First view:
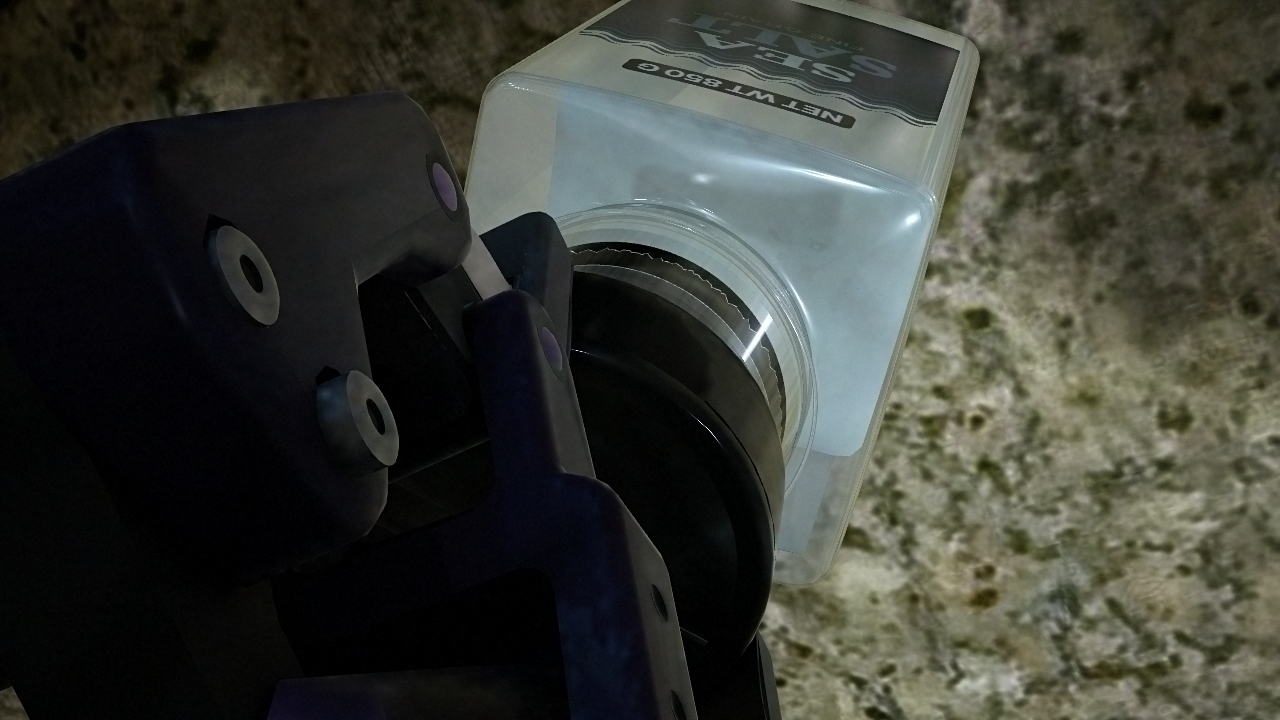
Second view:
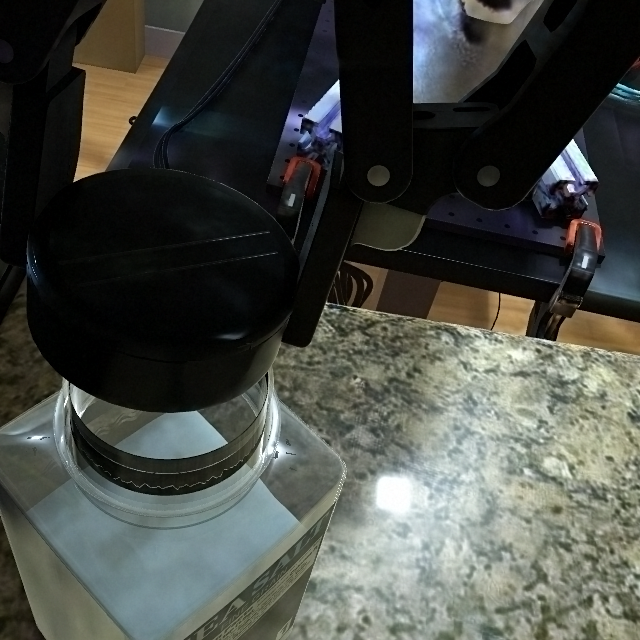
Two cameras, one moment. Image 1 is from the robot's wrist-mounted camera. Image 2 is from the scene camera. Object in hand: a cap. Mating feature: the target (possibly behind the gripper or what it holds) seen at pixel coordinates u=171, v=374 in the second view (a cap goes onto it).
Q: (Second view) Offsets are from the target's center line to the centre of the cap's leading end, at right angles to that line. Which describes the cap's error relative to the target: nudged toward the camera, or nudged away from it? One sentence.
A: It's nudged away from the camera.
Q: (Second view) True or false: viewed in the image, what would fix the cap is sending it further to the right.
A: True
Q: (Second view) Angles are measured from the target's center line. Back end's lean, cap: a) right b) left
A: a
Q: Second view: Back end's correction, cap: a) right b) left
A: b
